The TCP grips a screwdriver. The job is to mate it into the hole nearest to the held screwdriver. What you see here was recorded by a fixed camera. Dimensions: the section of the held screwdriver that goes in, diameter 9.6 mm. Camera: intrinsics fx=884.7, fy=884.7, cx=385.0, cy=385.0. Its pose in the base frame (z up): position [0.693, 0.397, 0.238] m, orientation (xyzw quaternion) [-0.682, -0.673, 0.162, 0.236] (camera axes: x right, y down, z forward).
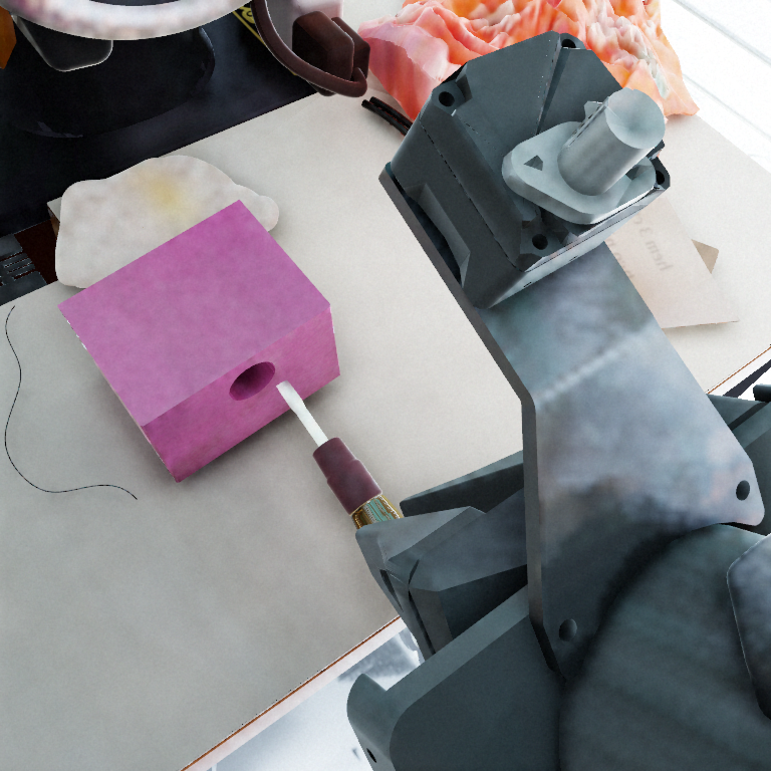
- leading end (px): (281, 383)
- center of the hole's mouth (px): (252, 381)
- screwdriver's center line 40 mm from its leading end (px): (362, 498)
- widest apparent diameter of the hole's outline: 55 px
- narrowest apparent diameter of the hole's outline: 26 px
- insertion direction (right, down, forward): [-0.60, -0.70, 0.38]
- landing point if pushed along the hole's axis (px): (277, 377)

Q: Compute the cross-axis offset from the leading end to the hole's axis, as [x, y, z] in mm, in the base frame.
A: [4.6, -6.6, 4.9]

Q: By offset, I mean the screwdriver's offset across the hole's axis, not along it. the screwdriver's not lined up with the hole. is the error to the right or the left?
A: to the right

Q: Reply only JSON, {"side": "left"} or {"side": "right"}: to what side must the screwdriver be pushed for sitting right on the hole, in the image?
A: {"side": "left"}

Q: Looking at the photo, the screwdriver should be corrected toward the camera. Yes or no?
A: Yes

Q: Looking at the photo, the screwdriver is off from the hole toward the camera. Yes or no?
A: No

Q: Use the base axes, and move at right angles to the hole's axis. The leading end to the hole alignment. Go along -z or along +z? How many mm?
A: +z, 4.9 mm

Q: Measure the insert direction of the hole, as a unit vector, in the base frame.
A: [-0.82, -0.57, 0.00]

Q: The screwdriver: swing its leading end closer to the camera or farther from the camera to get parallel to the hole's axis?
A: farther

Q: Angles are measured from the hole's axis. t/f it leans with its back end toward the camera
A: false
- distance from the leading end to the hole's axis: 9.4 mm
